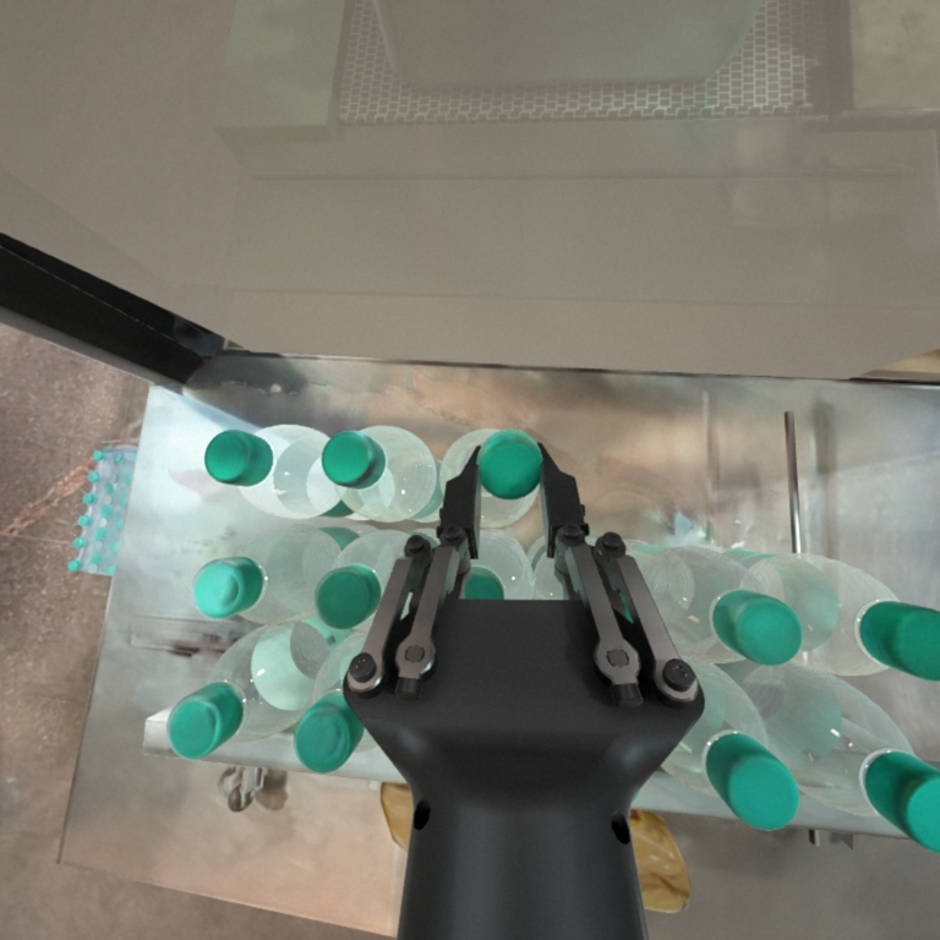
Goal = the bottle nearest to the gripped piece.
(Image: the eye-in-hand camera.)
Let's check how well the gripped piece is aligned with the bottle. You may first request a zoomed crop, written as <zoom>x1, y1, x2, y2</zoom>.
<zoom>440, 380, 600, 540</zoom>
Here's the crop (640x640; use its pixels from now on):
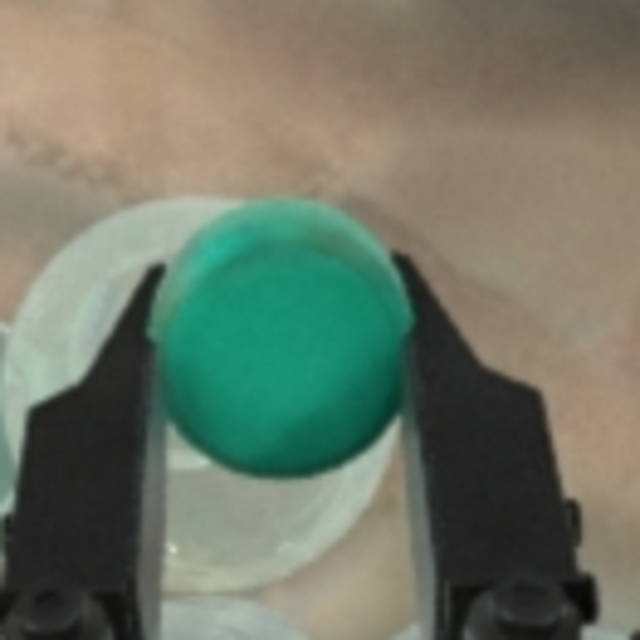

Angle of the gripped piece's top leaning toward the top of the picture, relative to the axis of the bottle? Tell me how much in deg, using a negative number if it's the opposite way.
-23

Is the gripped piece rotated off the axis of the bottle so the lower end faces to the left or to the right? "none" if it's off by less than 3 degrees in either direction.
none

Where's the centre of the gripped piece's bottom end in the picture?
(280, 322)

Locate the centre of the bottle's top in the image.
(174, 336)

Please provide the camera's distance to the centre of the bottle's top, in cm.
20.2 cm

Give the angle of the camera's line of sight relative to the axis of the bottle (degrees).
9

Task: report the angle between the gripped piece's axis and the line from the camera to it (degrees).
14

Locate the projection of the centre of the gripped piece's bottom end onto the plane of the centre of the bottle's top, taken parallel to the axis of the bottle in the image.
(279, 333)
